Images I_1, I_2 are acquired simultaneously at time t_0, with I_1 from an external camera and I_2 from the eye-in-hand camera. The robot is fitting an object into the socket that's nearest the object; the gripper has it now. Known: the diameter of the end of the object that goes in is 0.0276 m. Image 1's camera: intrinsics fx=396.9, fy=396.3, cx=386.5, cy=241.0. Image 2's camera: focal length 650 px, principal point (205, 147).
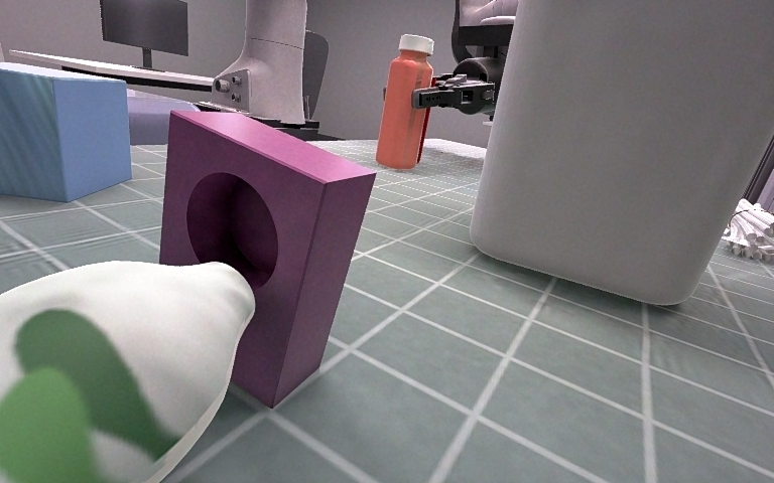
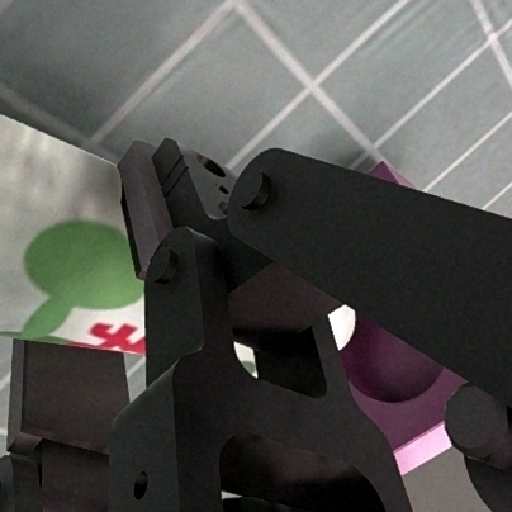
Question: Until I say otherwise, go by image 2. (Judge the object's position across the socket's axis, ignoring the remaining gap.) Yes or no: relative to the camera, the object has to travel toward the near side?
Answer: Yes
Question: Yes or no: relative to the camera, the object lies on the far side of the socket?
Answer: Yes
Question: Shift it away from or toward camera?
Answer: Toward
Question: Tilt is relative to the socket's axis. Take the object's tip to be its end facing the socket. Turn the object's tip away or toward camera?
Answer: away
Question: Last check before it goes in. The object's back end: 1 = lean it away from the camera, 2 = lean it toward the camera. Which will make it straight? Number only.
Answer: 2
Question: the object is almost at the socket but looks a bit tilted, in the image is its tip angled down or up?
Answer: its tip is angled up.
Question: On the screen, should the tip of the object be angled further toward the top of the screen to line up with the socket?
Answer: No
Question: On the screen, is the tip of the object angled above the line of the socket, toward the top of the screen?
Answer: Yes
